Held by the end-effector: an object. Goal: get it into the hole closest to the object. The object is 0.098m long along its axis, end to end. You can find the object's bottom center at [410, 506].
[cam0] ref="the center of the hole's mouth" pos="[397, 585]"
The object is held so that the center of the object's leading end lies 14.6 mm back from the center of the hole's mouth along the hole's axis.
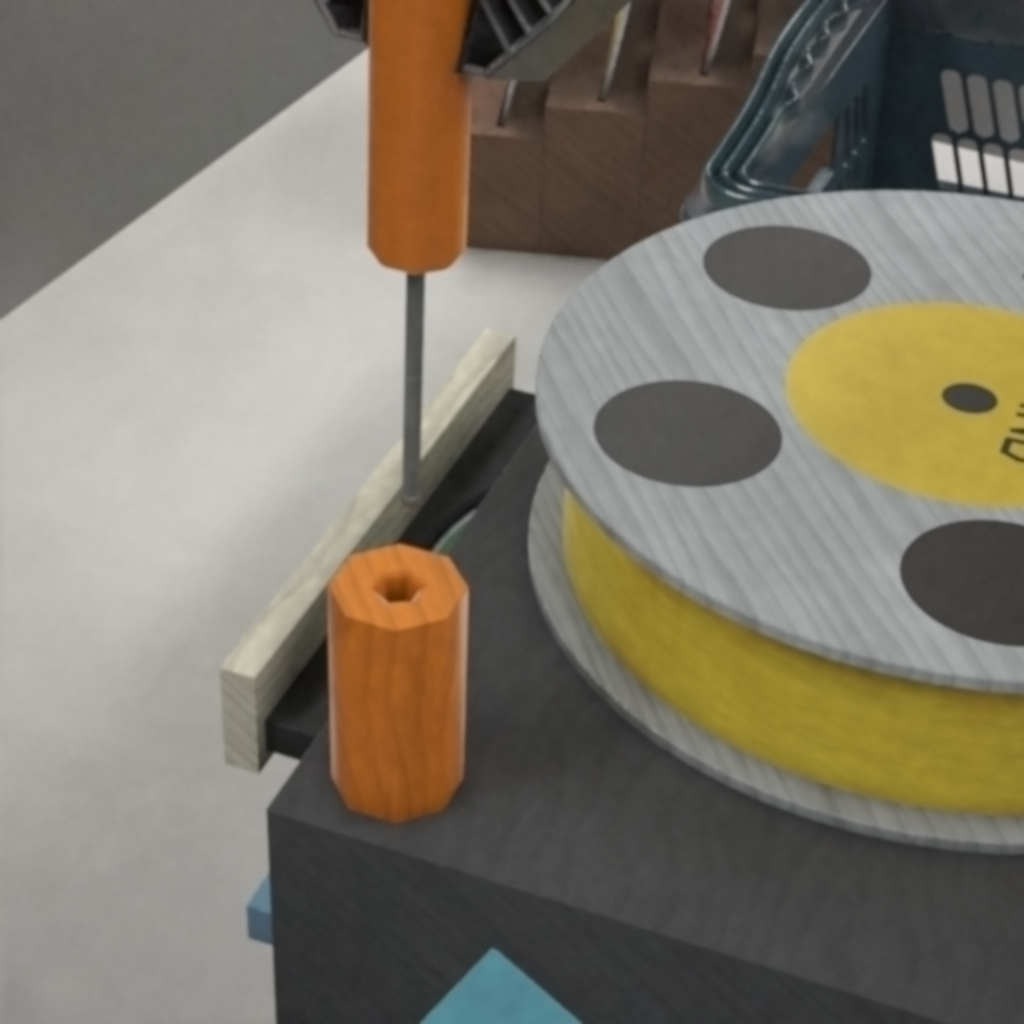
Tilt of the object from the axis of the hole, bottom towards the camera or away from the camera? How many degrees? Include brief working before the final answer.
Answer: If it were straight, the object would be seen about 54° from end-on
It's seen about 54° from end-on
Its upper end leans 54 - 54 = 0°
Answer: 0°
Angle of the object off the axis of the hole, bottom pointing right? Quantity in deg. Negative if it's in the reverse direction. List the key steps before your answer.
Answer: Bottom at [410, 506]
50 mm back along its center line: [416, 242]
If it were straight, that would be at [412, 243]
The difference has a component of 4.2 px right
At about 6.54 px/mm, that's 4.2 / 6.54 = 0.6 mm
Its upper end leans asin(0.6 / 50) = 1° that way, so its bottom points left
Answer: -1
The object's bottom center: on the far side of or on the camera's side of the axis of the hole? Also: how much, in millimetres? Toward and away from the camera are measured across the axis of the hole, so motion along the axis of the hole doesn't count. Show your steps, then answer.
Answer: Bottom at [410, 506], hole at [397, 585]
Gap along the axis ≈ 14.6 mm
Pushed straight in, it lands at [409, 575]
Its miss has a component of 10.7 px away from the camera
Scale that way ≈ 3.65 px/mm
Offset = 10.7 / 3.65 = 2.9 mm
Answer: far side, 2.9 mm
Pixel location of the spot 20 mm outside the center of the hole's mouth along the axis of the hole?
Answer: [398, 489]
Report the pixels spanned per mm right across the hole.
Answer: 5.9
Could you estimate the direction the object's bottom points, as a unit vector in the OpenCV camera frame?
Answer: [-0.05, 0.81, 0.59]
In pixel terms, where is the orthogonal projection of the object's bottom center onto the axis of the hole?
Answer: [398, 516]
